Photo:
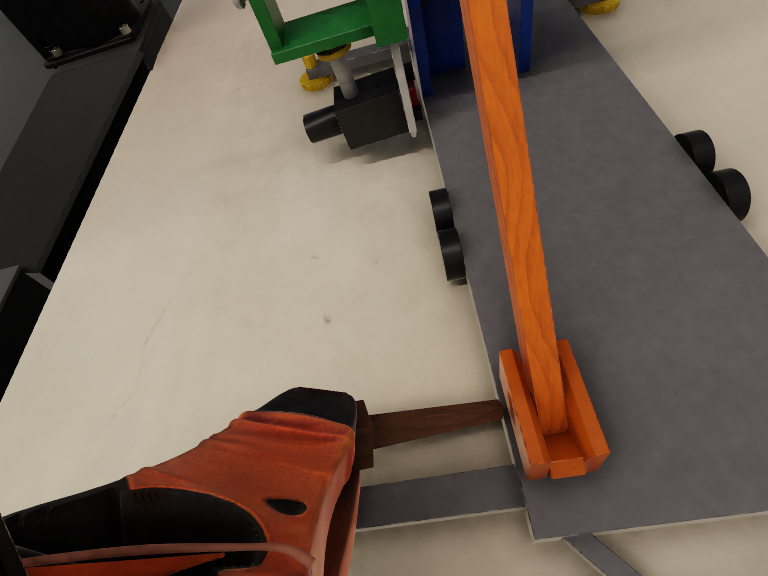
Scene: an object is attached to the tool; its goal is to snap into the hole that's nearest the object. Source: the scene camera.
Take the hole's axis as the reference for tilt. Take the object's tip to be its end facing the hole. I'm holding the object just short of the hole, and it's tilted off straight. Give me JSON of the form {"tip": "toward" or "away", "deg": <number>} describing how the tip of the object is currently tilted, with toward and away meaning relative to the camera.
{"tip": "away", "deg": 21}
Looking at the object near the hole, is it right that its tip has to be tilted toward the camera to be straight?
Yes
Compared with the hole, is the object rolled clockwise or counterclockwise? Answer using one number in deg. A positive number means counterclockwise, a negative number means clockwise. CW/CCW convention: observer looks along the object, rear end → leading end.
-7
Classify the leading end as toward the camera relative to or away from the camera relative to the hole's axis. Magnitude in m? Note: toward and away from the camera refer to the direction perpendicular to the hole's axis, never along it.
Unclear from this view: somewhere between 0.0130 m toward and 0.0010 m away. I'd look again from closer, or from another side.
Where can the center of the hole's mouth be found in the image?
[511, 408]
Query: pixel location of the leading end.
[500, 409]
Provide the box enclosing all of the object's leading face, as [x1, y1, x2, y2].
[496, 398, 504, 420]
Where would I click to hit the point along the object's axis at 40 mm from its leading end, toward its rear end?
[368, 432]
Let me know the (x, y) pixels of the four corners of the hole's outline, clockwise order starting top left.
[507, 391], [511, 399], [516, 425], [512, 416]
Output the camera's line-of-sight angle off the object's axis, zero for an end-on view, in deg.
65°
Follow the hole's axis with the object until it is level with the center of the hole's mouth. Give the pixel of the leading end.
[511, 407]
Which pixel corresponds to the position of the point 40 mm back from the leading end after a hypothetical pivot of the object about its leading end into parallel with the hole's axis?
[370, 432]
